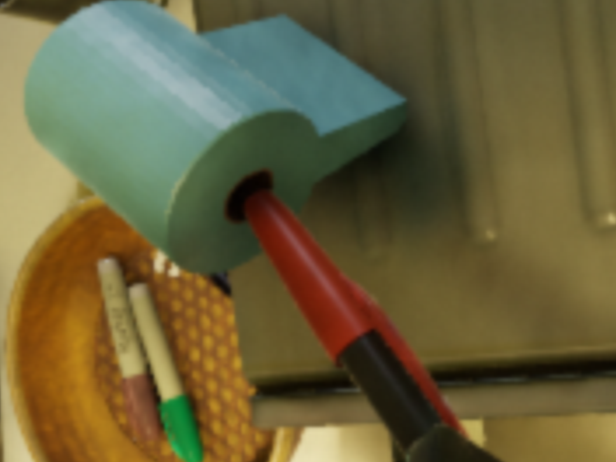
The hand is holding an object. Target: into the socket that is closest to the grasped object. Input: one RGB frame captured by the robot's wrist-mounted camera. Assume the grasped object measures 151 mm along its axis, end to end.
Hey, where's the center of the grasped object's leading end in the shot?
(257,201)
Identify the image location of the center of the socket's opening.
(250,196)
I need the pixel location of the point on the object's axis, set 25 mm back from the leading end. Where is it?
(325,297)
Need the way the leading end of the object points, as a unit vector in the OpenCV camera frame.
[-0.59, -0.74, 0.33]
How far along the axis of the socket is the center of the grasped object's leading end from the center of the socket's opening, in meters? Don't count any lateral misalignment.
0.003 m
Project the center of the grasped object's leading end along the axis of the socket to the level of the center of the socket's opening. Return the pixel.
(247,192)
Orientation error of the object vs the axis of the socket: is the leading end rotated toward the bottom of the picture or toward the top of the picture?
up
